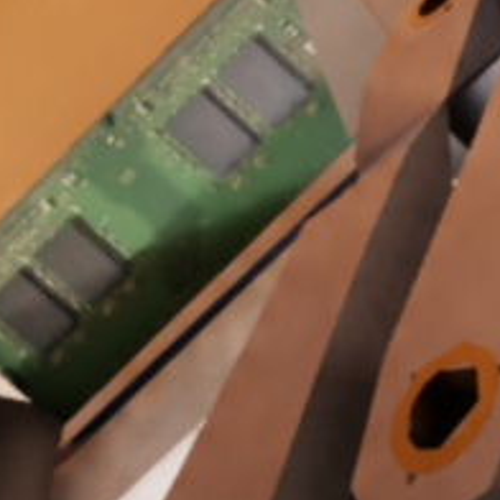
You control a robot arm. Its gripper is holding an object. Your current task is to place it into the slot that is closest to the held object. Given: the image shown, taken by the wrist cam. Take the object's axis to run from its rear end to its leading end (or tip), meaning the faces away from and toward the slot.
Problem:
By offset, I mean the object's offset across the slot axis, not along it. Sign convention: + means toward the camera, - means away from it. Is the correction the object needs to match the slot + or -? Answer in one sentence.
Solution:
The correction is +.
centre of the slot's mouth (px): (247, 279)
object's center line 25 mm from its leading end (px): (102, 149)
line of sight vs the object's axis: 70 deg
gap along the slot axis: 2.8 mm
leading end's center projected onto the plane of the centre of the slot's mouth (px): (242, 276)
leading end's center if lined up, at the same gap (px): (234, 266)
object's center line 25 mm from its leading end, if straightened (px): (104, 148)
